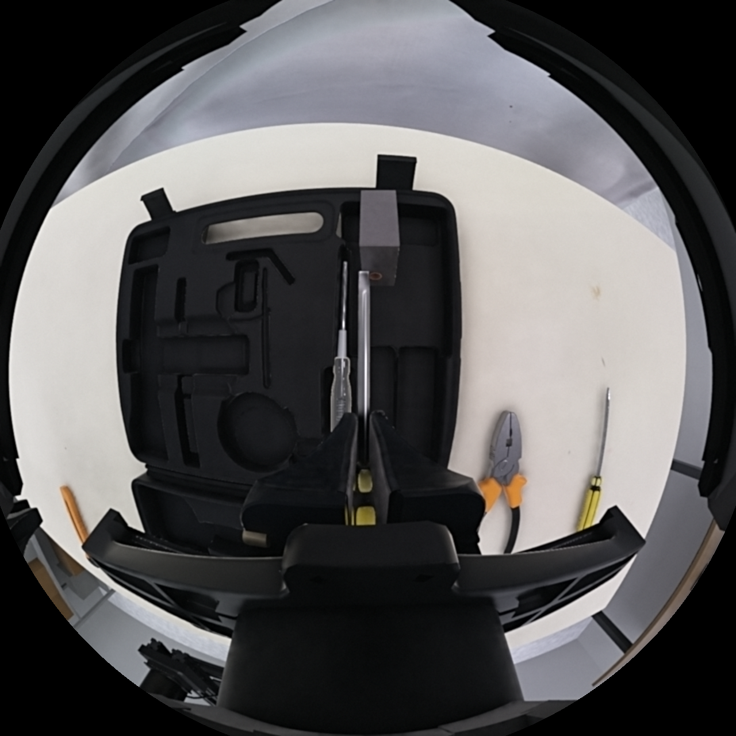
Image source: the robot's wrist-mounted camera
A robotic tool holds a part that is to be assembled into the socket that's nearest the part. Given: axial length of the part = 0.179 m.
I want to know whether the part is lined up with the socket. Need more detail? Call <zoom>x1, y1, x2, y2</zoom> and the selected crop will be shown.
<zoom>320, 230, 420, 330</zoom>
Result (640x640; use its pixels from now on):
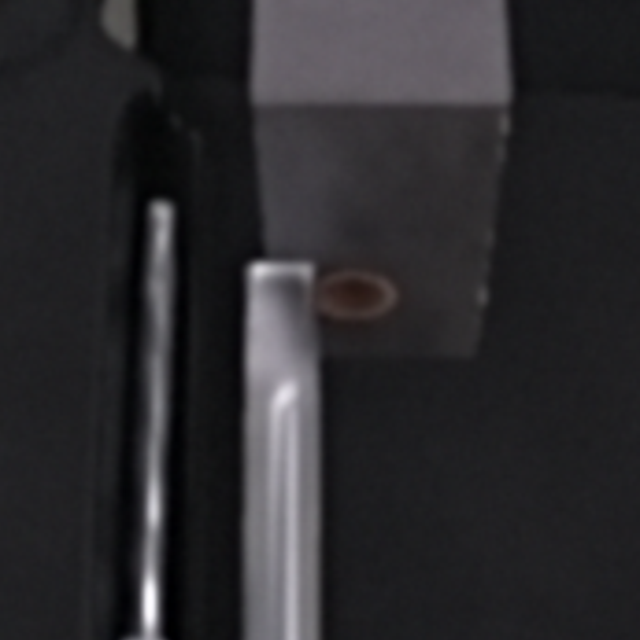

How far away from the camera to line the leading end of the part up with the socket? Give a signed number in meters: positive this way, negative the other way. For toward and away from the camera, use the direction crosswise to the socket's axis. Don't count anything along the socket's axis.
0.0048

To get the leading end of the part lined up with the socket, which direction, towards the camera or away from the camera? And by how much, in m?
away, 0.0048 m
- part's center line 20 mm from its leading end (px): (281, 527)
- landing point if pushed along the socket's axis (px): (283, 262)

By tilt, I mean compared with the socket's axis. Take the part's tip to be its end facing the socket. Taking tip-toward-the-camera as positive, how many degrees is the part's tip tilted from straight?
10 degrees
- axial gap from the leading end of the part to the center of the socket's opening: 0.0005 m
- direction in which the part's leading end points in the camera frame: [0.00, -1.00, 0.03]
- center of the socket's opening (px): (352, 295)
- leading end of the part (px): (282, 268)
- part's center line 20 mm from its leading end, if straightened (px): (279, 511)
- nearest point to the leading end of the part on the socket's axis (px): (352, 301)
